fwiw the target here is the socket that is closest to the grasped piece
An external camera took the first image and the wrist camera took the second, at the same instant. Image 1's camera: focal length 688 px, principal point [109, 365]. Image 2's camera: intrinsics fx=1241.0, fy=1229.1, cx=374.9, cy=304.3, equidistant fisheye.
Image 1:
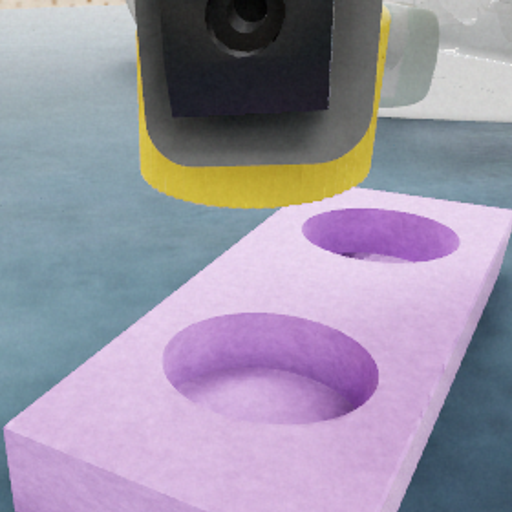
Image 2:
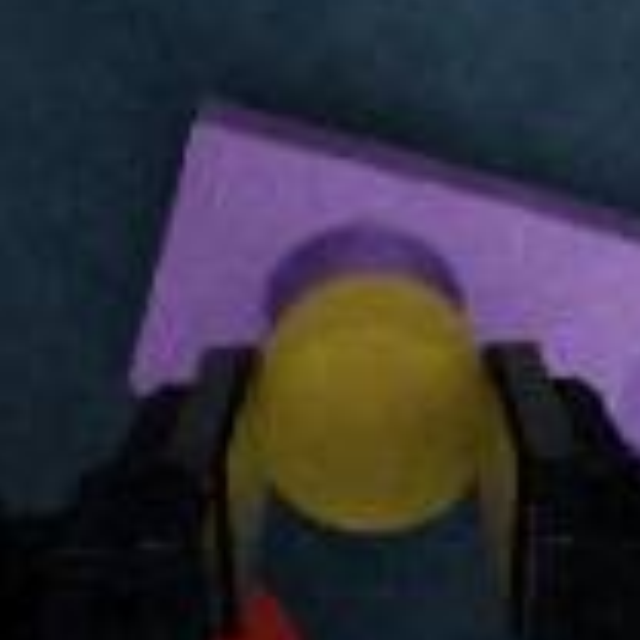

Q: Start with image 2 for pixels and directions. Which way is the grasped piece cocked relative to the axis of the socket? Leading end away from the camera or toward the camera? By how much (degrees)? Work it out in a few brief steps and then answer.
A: Leading end at [373, 373]
10 mm back along its center line: [372, 406]
If it were straight, that would be at [377, 407]
The difference has a component of 2.0 px toward the camera
At about 6.83 px/mm, that's 2.0 / 6.83 = 0.3 mm
Its rear end leans asin(0.3 / 10) = 2° that way, so its leading end points away from the camera
Answer: Away, 2°
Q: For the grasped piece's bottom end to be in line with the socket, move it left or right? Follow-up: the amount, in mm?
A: Left, 0.7 mm
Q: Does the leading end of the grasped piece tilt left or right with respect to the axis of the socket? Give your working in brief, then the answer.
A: Leading end at [373, 373]
10 mm back along its center line: [372, 406]
If it were straight, that would be at [377, 407]
The difference has a component of 5.2 px left
At about 7.82 px/mm, that's 5.2 / 7.82 = 0.7 mm
Its rear end leans asin(0.7 / 10) = 4° that way, so its leading end points right
Answer: Right
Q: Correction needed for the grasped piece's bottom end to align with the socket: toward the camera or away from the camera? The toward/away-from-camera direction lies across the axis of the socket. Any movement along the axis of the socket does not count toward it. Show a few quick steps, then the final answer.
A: Image 2: leading end at [373, 373], socket at [362, 318]
Image 1: leading end at [251, 165], socket at [267, 361]
Let g be the gap along the axis, d the offset away from image 2's camera, and s the offset to the right in image 2
s ≈ 0.7 mm
In image 2 it looks 7.7 mm out along the axis: 0.4 g + 0.92 d = 7.7
In image 1 it looks 25.6 mm out along the axis: 0.86 g + 0.03 d + 0.52 s = 25.6
Solving: g = 29.5 mm, d = -4.5 mm
Answer: Away
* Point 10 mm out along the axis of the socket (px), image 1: [273, 303]
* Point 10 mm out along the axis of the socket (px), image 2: [365, 344]
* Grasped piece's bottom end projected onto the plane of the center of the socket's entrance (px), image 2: [363, 291]
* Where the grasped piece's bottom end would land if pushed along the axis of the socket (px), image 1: [236, 357]
